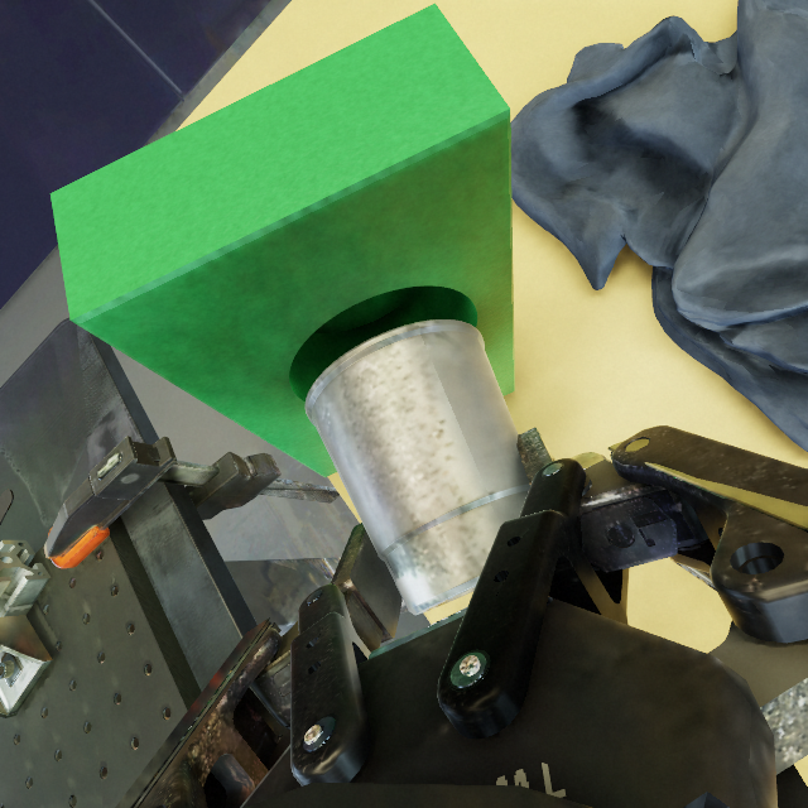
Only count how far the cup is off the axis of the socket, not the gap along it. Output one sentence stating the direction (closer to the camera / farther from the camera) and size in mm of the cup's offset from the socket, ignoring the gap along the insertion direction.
The cup is 5 mm farther from the camera.
